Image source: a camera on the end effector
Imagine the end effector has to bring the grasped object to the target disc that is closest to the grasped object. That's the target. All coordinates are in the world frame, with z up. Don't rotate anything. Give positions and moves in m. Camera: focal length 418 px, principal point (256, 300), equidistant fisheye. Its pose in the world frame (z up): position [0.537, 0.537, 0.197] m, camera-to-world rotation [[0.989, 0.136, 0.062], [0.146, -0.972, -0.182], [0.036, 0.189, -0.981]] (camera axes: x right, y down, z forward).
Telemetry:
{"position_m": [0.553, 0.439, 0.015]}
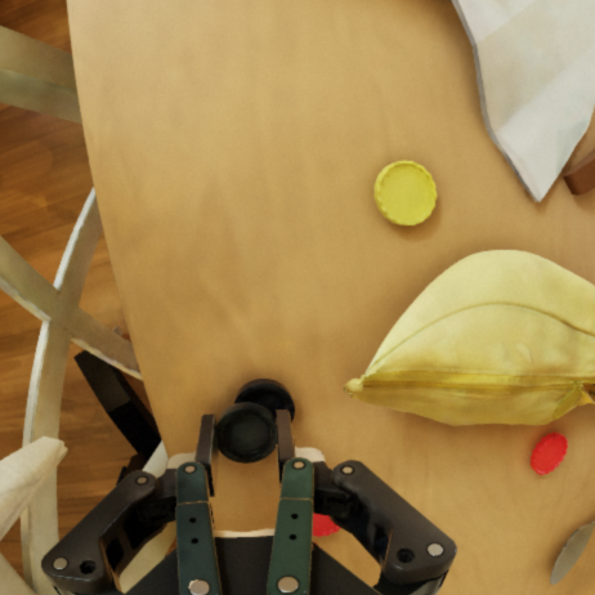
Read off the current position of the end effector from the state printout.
[0.553, 0.439, 0.015]
